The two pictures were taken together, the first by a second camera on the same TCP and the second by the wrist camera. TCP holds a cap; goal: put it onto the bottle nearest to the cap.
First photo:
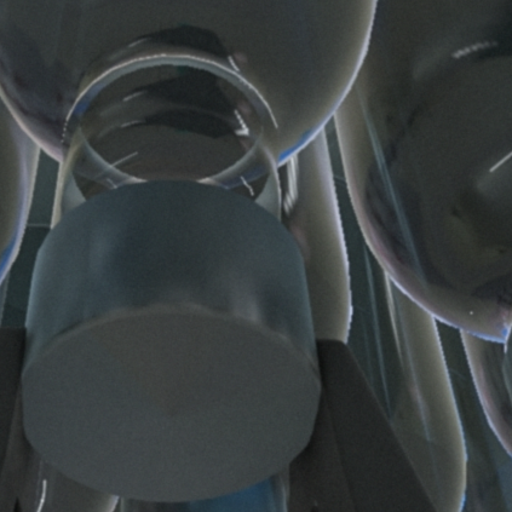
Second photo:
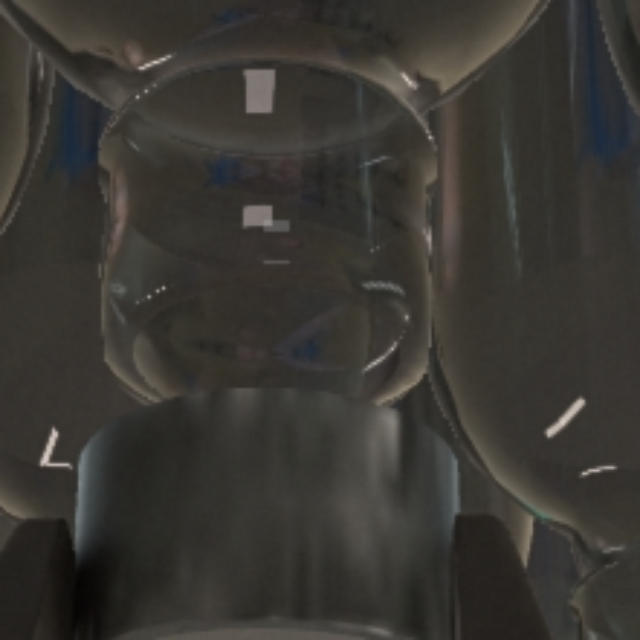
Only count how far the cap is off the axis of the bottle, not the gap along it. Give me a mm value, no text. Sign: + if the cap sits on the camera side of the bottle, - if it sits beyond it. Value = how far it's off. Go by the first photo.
1.8
